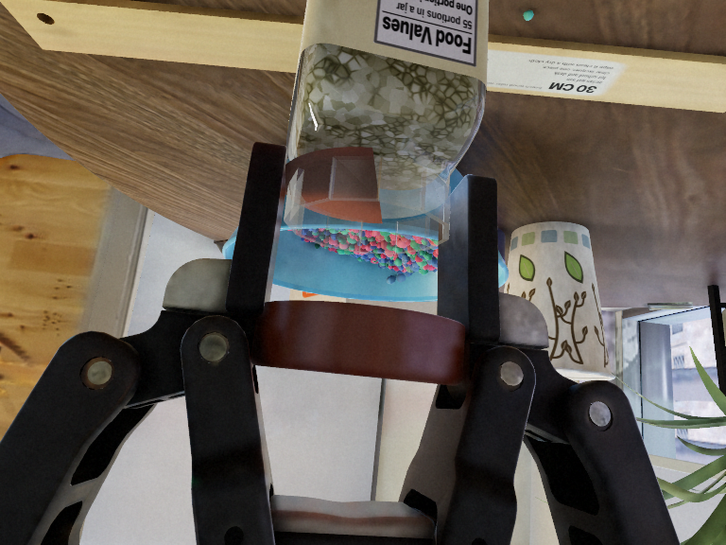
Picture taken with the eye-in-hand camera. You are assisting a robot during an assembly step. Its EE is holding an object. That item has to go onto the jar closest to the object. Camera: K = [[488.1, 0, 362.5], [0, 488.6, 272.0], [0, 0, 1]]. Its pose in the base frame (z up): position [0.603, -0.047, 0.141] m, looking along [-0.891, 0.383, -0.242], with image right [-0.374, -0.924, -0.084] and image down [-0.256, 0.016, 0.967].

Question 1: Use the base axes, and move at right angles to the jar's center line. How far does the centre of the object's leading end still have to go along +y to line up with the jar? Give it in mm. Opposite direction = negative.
+1.4

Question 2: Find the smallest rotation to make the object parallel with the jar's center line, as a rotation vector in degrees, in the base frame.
[1, 2, 0]

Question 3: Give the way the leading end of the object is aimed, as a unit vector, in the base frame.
[0.03, -0.02, -1.00]

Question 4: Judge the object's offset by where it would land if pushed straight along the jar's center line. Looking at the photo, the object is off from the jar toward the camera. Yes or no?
Yes

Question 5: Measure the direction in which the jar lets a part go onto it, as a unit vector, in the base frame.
[0.00, 0.00, -1.00]

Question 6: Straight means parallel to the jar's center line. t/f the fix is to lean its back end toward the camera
true

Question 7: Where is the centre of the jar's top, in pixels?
[367, 230]

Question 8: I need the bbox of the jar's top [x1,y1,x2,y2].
[285, 197, 449, 253]

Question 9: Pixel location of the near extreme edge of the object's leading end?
[361, 303]

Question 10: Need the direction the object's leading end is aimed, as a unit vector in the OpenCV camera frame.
[0.09, -0.97, 0.21]

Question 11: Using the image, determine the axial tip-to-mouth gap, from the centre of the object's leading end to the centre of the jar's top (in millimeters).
21.3

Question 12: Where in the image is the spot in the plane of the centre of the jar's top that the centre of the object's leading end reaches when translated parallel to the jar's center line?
[368, 225]
